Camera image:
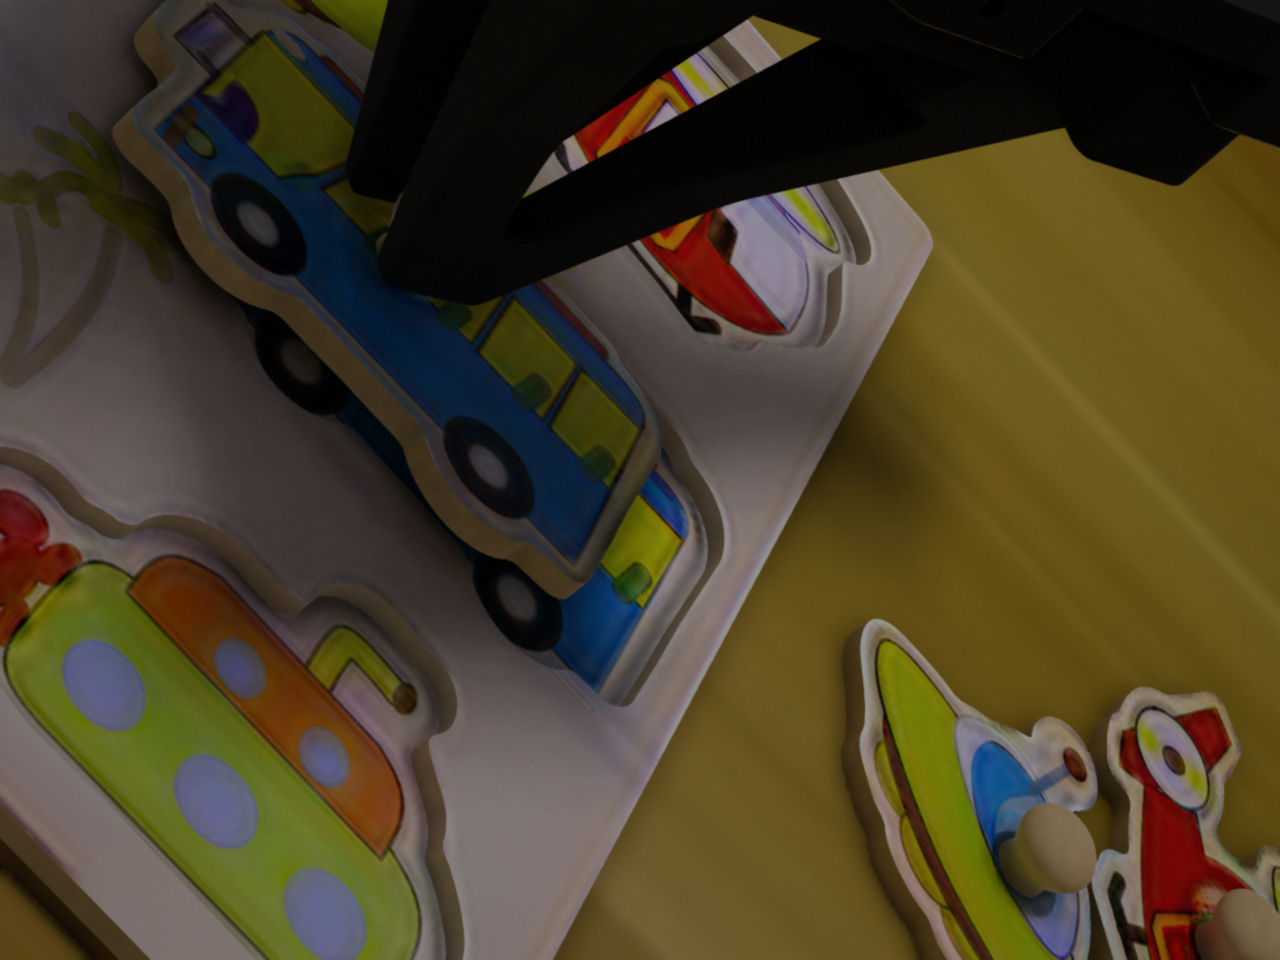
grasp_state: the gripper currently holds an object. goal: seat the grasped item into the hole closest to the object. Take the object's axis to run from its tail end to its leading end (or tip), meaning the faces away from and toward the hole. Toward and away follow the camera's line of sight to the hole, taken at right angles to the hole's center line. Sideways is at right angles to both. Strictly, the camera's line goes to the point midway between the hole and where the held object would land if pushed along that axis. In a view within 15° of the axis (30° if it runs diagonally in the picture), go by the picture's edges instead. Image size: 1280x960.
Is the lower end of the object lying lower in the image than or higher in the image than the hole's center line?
Higher

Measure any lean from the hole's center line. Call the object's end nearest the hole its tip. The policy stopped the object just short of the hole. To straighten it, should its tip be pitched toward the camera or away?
Its tip should be pitched away from the camera.

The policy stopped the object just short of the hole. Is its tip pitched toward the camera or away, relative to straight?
Its tip is pitched toward the camera.

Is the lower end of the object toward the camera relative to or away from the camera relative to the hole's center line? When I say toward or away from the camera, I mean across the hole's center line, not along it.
Toward

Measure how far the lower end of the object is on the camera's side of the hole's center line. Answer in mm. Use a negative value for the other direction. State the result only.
6.7
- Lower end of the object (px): (376, 281)
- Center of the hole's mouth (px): (458, 375)
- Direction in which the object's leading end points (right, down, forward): [-0.69, 0.55, 0.47]
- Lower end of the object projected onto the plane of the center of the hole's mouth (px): (354, 300)
